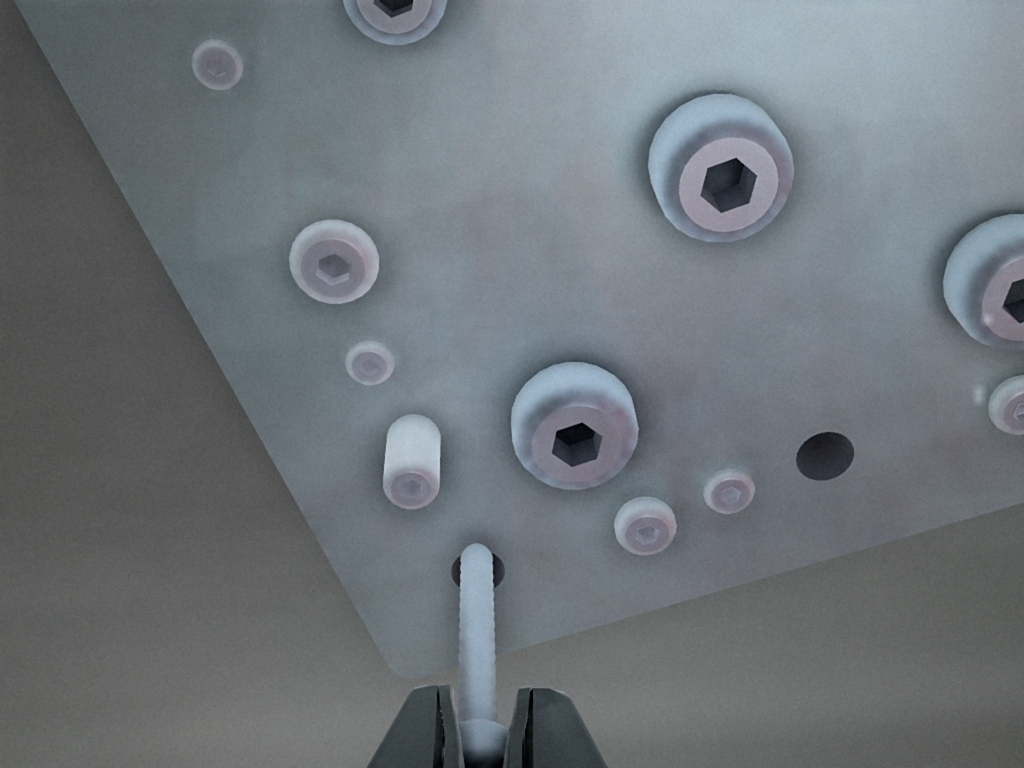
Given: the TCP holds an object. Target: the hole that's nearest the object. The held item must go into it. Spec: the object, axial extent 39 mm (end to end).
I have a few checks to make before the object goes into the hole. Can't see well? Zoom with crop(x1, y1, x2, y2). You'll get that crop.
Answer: crop(330, 408, 690, 768)
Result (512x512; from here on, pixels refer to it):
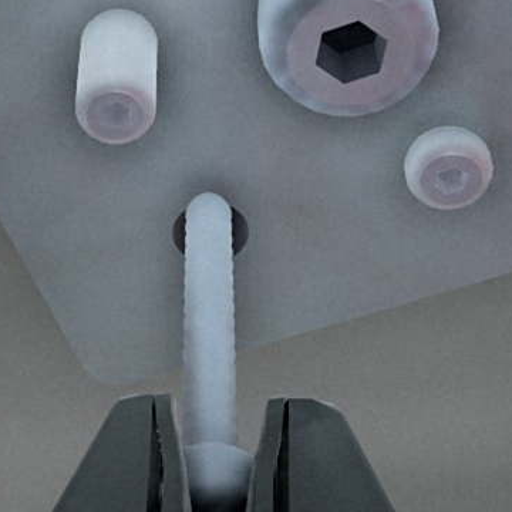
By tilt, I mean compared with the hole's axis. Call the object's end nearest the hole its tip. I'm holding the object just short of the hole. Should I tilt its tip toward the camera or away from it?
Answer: Toward the camera.
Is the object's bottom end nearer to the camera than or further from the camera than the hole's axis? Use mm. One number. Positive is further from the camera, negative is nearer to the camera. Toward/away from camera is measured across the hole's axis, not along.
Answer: -3
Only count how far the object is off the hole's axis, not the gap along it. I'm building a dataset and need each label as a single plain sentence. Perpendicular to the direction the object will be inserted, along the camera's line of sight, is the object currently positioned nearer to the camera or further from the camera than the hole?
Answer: It is positioned nearer to the camera.
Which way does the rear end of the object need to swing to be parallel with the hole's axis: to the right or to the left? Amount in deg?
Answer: 0°
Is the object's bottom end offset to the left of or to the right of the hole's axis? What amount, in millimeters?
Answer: 0 mm
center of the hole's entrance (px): [210, 232]
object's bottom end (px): [208, 209]
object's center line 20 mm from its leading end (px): [209, 356]
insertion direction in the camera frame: [-0.04, -0.50, 0.86]
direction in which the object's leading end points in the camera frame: [-0.03, -0.35, 0.94]
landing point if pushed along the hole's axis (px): [208, 197]
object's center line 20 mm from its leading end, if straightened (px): [212, 397]
